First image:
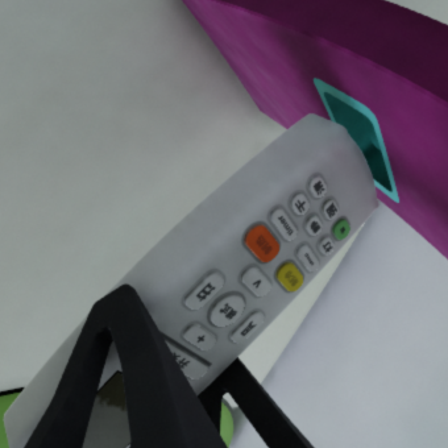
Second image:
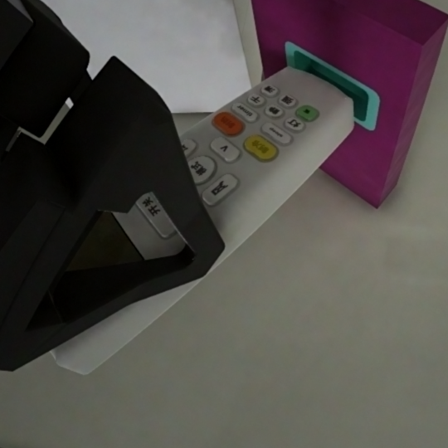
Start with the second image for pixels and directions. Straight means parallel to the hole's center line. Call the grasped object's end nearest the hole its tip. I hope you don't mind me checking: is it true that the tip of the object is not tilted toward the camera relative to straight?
Yes

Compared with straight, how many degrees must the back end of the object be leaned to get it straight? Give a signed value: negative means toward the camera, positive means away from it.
+2°

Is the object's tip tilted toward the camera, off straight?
No.

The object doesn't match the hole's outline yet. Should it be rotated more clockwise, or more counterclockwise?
It should be rotated more clockwise.

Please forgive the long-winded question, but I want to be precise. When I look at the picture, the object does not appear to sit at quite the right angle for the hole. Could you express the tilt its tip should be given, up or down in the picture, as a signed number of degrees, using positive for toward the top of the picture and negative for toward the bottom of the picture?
+5°

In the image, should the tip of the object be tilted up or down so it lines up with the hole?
up

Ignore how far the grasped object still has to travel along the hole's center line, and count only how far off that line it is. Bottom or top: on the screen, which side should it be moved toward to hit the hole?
top

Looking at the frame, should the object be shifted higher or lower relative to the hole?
Higher

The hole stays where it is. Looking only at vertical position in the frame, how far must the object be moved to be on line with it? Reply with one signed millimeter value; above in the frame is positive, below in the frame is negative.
+1.0 mm
